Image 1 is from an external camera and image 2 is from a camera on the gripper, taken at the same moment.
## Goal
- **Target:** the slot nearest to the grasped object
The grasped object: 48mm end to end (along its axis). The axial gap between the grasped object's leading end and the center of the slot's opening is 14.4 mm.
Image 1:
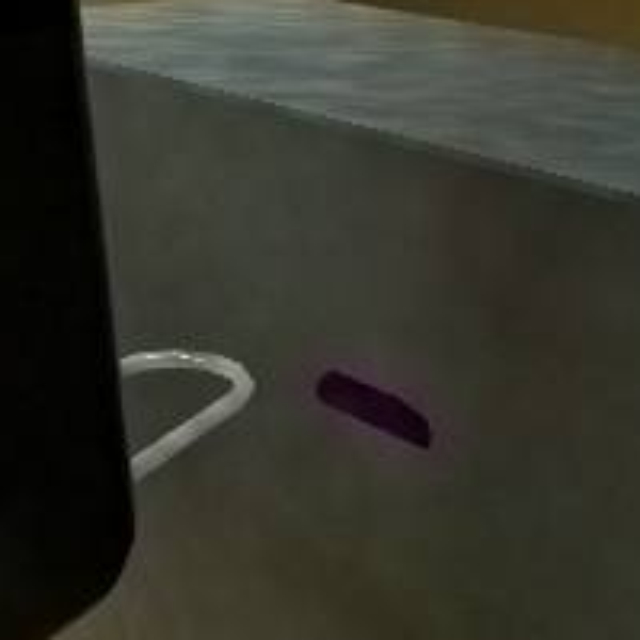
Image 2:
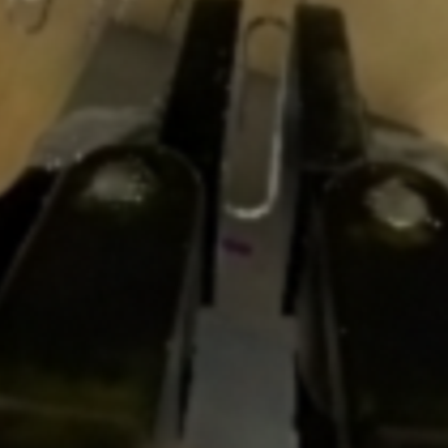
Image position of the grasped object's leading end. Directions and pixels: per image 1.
(216, 358)
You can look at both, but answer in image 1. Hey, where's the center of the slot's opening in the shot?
(371, 405)
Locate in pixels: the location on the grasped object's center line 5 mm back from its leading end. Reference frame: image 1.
(167, 388)
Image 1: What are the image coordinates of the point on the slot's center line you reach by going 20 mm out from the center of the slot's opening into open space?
(141, 492)
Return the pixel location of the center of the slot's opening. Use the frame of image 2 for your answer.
(222, 243)
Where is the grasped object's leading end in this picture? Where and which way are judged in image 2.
(243, 216)
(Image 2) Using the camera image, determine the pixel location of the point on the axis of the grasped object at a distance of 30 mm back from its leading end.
(258, 63)
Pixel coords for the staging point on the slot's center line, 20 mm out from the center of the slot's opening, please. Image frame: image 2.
(262, 167)
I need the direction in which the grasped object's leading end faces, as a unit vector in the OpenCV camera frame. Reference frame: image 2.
[-0.08, 0.88, 0.48]
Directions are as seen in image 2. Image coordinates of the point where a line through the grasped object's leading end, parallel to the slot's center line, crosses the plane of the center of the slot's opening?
(214, 271)
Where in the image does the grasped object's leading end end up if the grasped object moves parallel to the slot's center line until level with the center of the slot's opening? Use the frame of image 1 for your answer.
(385, 306)
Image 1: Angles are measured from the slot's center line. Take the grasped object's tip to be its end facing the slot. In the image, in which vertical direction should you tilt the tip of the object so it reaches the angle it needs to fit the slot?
Down
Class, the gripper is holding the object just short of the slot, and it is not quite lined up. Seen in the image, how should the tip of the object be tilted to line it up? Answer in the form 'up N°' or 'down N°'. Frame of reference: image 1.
down 9°
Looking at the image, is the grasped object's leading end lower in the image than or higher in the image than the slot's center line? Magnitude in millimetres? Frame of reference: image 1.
higher, 5.9 mm
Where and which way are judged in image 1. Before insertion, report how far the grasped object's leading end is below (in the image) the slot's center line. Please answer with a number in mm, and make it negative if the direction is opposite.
-5.9
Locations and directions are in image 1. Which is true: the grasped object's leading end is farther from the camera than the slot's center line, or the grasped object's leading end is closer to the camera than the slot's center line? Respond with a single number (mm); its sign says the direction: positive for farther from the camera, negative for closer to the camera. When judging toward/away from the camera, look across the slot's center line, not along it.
-4.3
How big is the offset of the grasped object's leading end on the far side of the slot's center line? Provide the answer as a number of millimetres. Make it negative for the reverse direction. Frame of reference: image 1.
-4.3
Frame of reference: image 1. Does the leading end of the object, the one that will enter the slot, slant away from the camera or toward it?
away
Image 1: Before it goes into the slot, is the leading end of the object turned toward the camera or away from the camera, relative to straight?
away
